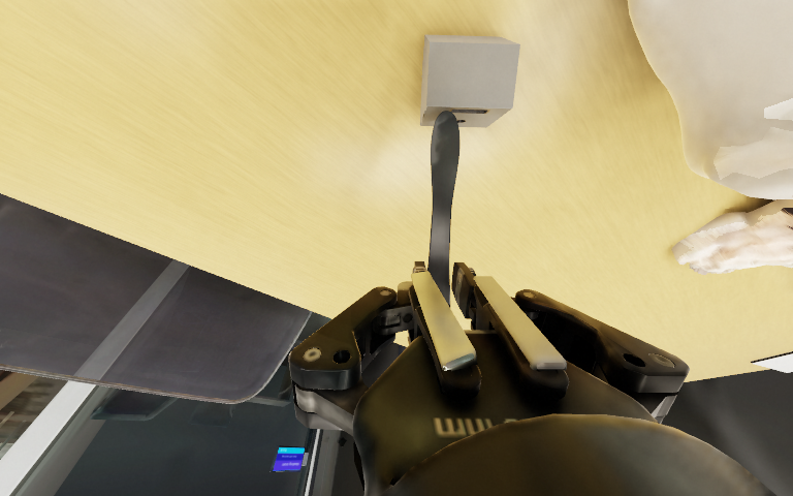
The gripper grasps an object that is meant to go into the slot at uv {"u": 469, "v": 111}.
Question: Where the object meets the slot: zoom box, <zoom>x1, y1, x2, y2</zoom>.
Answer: <zoom>370, 60, 520, 210</zoom>
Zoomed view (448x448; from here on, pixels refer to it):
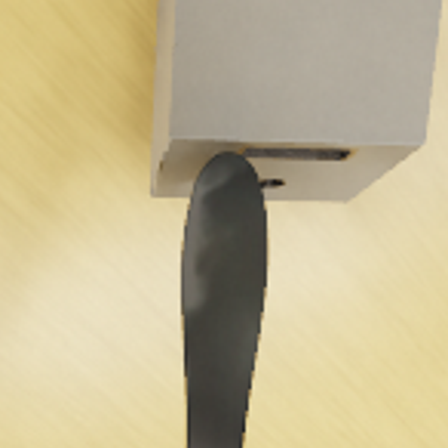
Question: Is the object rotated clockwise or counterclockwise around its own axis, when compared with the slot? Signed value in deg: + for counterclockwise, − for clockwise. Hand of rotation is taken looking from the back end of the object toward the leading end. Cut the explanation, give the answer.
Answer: -1
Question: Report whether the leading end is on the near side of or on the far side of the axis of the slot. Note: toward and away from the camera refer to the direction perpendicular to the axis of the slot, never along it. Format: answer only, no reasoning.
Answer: Near side
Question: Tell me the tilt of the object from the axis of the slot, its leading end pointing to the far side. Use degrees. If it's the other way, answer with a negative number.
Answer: 7
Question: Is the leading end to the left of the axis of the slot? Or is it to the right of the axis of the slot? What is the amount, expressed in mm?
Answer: 14.8 mm left
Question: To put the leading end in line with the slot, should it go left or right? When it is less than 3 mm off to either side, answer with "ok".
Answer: Right
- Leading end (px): [229, 153]
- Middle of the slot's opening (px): [295, 153]
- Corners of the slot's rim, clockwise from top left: [246, 146], [354, 149], [343, 160], [239, 157]
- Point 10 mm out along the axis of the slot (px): [291, 201]
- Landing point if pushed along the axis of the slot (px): [229, 147]
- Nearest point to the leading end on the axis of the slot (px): [295, 160]
